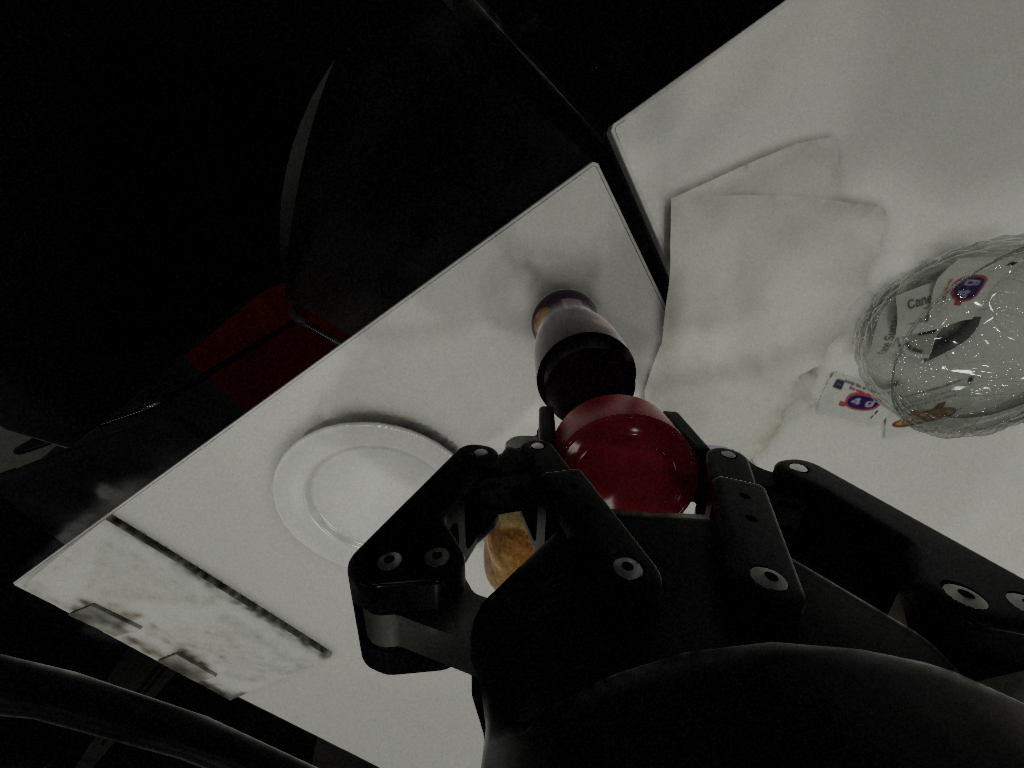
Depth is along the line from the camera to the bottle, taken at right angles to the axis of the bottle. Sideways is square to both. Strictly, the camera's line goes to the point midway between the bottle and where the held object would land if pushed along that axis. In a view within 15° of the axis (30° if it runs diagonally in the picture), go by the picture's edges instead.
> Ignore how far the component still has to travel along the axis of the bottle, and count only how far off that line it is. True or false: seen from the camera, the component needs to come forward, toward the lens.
True

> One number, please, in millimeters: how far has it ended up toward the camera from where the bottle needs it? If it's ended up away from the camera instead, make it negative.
-12.1 mm

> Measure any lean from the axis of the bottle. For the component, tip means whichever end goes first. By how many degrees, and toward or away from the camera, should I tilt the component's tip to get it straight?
10 degrees, toward the camera.

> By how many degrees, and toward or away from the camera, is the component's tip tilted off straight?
10 degrees, away from the camera.
